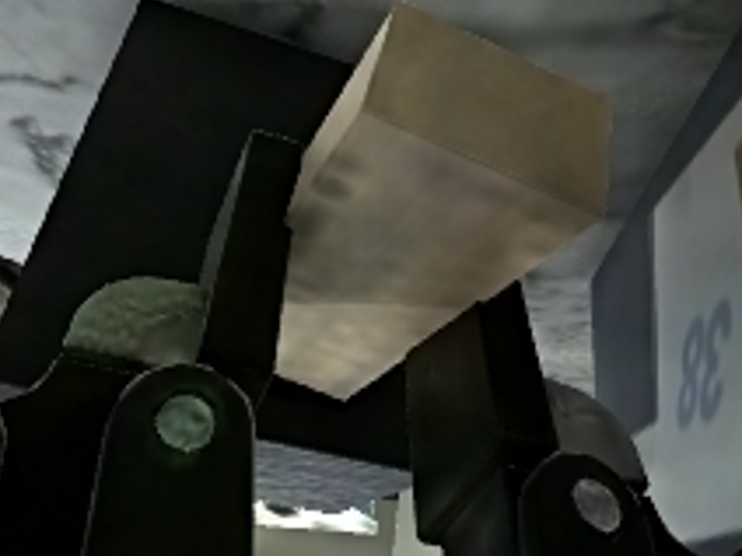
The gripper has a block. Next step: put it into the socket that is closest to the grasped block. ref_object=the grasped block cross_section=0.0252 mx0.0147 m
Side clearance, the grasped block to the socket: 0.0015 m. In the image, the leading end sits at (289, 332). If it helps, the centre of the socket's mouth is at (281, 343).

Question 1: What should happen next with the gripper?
Turn the block 8° counterclockwise, as seen from its back end. Then guide it straight in.
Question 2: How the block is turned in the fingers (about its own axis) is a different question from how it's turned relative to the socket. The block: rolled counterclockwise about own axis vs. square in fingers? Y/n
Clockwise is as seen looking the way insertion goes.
no
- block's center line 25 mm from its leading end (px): (335, 281)
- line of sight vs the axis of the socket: 21°
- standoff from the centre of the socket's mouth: 5.0 mm
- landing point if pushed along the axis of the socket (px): (281, 340)
